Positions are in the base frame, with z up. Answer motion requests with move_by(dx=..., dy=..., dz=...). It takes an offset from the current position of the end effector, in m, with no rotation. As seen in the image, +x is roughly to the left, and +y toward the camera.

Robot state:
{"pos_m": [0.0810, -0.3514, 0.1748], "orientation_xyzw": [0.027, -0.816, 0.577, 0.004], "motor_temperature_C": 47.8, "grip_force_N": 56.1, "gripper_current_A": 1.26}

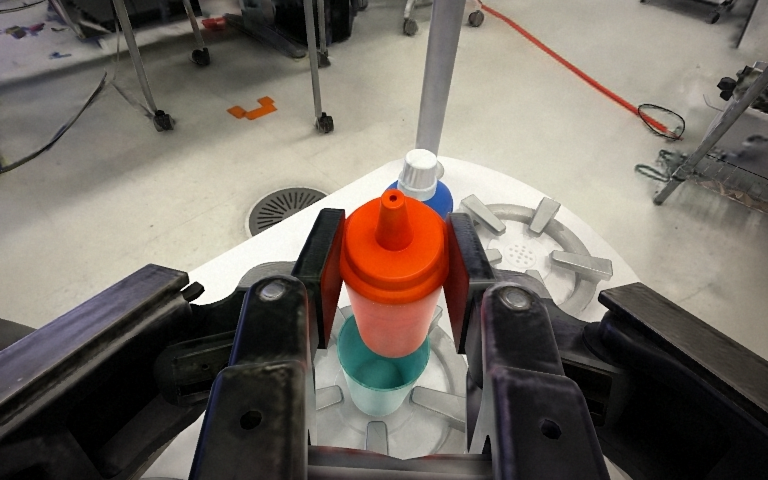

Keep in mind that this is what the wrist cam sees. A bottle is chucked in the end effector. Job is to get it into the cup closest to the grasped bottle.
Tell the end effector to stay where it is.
move_by(dx=0.0000, dy=0.0000, dz=0.0000)
